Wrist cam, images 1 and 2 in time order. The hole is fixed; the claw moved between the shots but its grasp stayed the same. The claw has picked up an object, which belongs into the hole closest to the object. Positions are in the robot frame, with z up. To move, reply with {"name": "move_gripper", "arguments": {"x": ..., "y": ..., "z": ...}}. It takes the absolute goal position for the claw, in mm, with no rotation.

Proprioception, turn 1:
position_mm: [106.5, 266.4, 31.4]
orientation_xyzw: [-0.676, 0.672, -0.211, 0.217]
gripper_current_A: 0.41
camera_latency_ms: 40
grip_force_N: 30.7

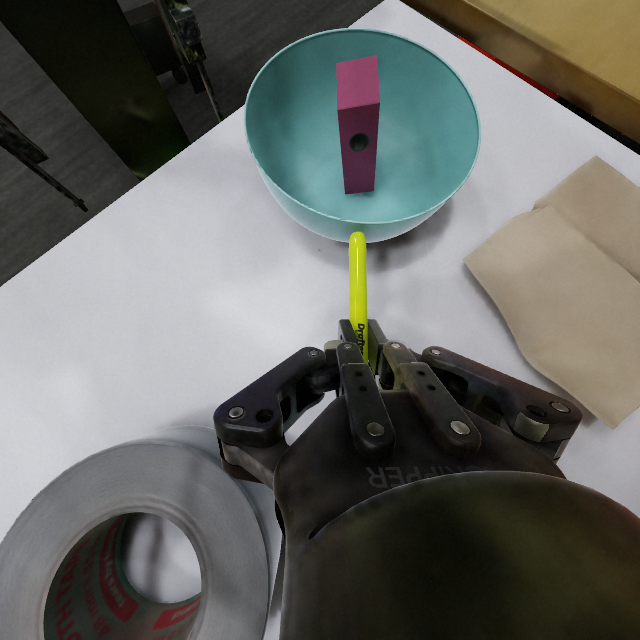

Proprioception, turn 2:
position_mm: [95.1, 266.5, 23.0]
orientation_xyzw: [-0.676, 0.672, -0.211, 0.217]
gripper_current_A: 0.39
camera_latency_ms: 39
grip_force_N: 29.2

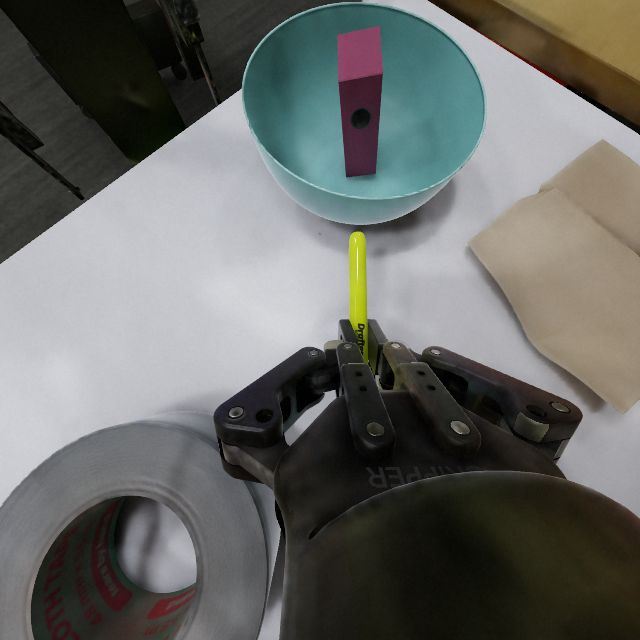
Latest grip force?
29.2 N
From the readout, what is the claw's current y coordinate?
266.5 mm
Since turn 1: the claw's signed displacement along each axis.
[-11.4, 0.1, -8.4]
